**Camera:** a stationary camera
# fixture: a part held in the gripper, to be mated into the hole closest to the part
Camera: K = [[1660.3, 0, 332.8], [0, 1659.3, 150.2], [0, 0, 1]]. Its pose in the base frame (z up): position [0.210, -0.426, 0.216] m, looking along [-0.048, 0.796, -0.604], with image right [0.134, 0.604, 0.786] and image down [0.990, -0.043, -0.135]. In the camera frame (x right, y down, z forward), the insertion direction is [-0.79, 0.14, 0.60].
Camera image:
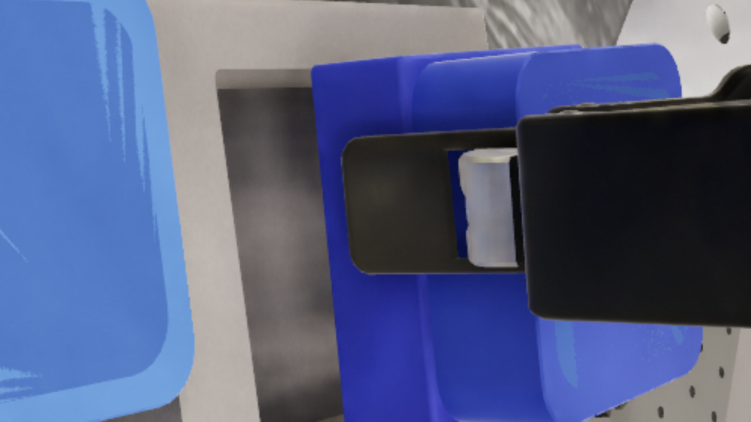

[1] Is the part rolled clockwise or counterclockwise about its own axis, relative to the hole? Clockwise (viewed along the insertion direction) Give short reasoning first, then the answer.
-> Across its leading end, its midline runs from (413, 57) to (445, 400)
Matched to the hole, that would run from (417, 57) to (442, 401)
So it's rolled about 2° counterclockwise
So: Counterclockwise
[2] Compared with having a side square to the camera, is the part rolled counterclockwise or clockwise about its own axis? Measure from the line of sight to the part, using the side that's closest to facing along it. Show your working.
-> Across its leading end, its midline runs from (413, 57) to (445, 400)
Square to the camera, that would run from (423, 58) to (436, 403)
So it's rolled about 6° counterclockwise
So: Counterclockwise
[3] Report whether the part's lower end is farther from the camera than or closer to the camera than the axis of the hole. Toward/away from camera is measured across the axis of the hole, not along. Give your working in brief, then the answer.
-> Leading end at (429, 229), hole at (356, 246)
Gap along the axis ≈ 7.3 mm
Pushed straight in, it lands at (397, 233)
Its miss has a component of 42.3 px farther from the camera
Scale that way ≈ 3.22 px/mm
Offset = 42.3 / 3.22 = 13.1 mm
So: Farther
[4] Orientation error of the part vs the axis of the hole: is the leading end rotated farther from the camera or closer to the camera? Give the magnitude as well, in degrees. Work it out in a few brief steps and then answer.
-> If it were straight, the part would be seen about 56° from end-on
It's seen about 57° from end-on
Its tail end leans 57 - 56 = 1° farther from the camera, so its leading end points closer to the camera
So: Closer, 1°
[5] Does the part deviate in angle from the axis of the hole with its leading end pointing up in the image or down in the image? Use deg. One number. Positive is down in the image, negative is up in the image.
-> -5
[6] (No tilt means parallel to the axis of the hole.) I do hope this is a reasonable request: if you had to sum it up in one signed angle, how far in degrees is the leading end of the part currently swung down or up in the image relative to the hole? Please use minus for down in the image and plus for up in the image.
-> +5°
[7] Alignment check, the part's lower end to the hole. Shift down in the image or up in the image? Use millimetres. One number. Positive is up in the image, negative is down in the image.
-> -1.4
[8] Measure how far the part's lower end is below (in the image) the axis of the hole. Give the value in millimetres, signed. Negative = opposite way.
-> -1.4
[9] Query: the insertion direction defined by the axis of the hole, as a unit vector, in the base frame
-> [0.00, 0.00, -1.00]
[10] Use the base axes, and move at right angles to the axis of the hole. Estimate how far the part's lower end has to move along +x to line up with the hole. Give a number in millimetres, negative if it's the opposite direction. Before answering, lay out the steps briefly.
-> Move down in the image ≈ 1.4 mm, along [1.00, -0.01, 0.00]
Move farther from the camera ≈ -13.1 mm, along [0.01, 1.00, 0.00]
x: 1.4 × 1.0 + -13.1 × 0.01 = 1.3 mm
So: 1.3
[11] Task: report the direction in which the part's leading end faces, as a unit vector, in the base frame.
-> [-0.08, -0.01, -1.00]
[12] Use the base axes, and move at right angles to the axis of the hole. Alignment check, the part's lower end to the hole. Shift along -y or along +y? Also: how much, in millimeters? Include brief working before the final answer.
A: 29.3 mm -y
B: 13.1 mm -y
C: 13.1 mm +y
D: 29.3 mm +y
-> Move down in the image ≈ 1.4 mm, along [1.00, -0.01, 0.00]
Move farther from the camera ≈ -13.1 mm, along [0.01, 1.00, 0.00]
y: 1.4 × -0.01 + -13.1 × 1.0 = -13.1 mm
So: B
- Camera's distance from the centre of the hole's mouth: 29.9 cm
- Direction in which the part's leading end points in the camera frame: [-0.80, 0.06, 0.60]
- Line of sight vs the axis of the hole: 53°
